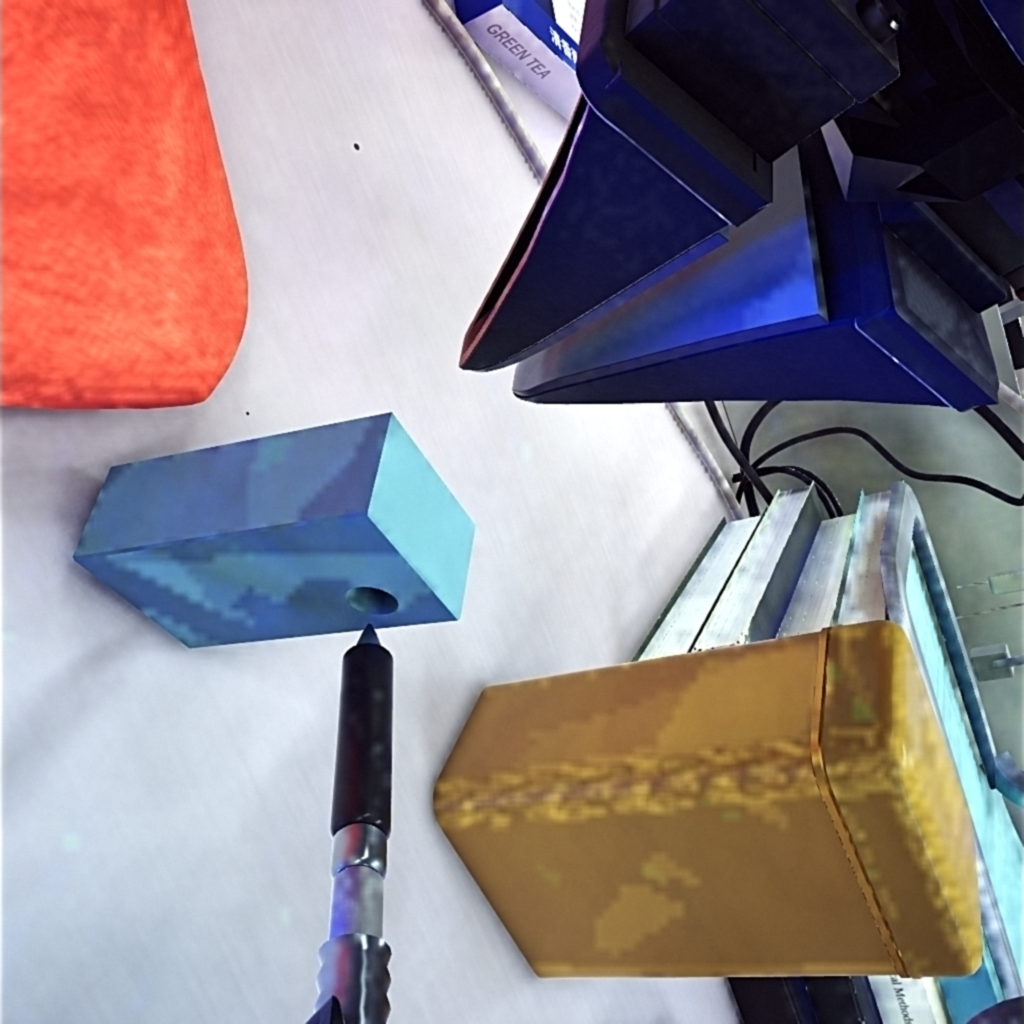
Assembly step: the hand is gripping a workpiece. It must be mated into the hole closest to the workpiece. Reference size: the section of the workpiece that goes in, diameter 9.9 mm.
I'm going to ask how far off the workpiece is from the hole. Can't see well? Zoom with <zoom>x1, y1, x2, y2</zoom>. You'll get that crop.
<zoom>210, 520, 500, 810</zoom>
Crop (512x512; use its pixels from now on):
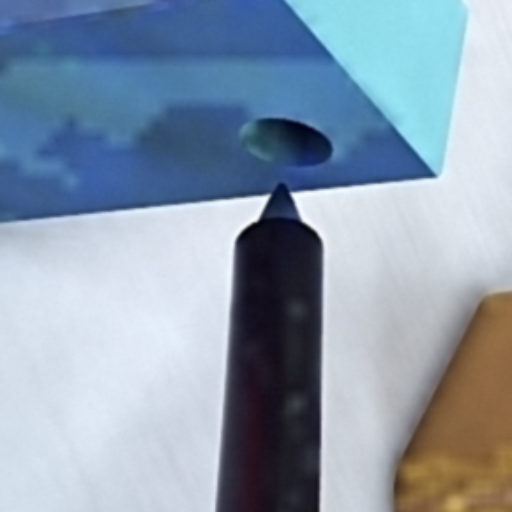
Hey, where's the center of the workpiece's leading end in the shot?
(281, 186)
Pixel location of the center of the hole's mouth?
(285, 143)
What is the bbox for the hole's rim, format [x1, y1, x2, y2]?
[239, 118, 332, 166]
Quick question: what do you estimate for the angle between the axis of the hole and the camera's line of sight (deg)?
62°
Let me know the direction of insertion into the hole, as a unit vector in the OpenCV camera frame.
[0.12, -0.81, 0.57]
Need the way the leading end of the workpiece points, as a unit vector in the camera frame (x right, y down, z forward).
[-0.08, -0.58, 0.81]
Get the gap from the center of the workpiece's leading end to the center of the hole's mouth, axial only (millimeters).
1 mm
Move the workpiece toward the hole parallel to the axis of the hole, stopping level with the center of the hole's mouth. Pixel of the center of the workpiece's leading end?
(283, 180)
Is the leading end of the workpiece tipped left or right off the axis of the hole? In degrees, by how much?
Left, 7°
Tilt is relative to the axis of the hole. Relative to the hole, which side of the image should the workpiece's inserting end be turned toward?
Right
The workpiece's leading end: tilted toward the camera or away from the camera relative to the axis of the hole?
Away
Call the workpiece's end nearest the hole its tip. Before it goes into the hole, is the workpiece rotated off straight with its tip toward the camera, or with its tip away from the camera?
It's rotated with its tip away from the camera.
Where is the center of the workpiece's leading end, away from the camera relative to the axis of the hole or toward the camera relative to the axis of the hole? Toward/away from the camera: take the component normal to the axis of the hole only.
Away
